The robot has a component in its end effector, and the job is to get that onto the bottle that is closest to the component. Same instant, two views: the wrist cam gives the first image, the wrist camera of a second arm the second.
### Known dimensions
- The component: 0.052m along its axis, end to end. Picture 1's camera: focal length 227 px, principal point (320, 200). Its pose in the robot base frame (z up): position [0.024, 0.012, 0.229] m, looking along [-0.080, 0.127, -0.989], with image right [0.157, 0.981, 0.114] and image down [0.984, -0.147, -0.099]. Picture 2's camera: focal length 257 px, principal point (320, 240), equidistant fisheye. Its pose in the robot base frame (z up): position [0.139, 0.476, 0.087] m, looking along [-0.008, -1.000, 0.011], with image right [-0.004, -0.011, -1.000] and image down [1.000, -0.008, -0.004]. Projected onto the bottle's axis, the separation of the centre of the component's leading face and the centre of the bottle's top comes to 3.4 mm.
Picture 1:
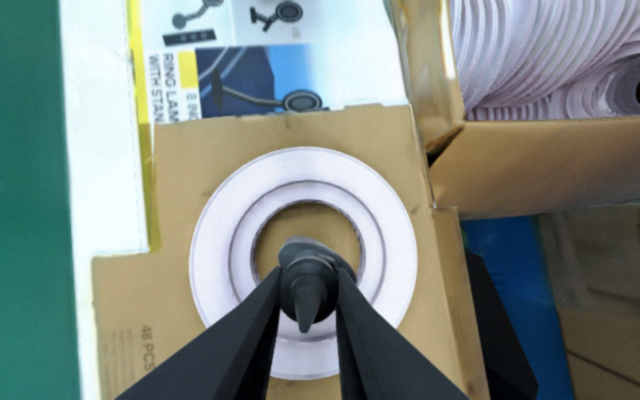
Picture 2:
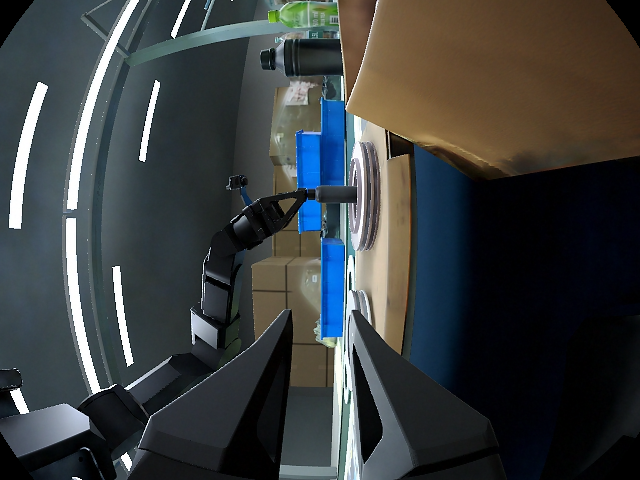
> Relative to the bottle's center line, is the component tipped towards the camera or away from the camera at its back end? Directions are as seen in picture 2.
Away
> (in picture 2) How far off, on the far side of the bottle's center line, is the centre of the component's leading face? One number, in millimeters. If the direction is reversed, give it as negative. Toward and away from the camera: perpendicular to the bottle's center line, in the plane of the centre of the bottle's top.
6.7
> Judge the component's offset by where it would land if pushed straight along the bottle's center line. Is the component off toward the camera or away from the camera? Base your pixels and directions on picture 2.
away from the camera
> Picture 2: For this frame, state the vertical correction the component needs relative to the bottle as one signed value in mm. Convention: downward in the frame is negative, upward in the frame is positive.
+1.5 mm
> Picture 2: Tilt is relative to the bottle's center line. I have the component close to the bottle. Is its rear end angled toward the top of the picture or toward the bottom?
Top
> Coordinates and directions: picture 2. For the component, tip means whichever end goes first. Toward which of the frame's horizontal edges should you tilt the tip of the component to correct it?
Toward the top edge
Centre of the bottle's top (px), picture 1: (322, 278)
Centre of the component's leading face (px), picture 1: (309, 283)
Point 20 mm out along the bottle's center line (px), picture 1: (328, 290)
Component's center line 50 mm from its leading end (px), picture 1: (304, 324)
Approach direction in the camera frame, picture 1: [-0.11, 0.10, 0.99]
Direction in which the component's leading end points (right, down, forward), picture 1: [-0.02, 0.15, 0.99]
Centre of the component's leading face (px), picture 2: (306, 195)
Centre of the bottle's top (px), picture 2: (307, 194)
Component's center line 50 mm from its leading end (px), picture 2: (279, 193)
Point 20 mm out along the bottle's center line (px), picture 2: (296, 194)
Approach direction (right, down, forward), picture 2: [1.00, 0.00, -0.01]
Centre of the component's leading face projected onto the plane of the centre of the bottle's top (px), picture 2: (308, 195)
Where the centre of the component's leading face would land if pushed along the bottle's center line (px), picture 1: (308, 281)
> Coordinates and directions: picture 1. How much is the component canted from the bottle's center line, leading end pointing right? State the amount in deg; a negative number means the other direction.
5.3
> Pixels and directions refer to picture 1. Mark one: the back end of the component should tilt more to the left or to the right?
right
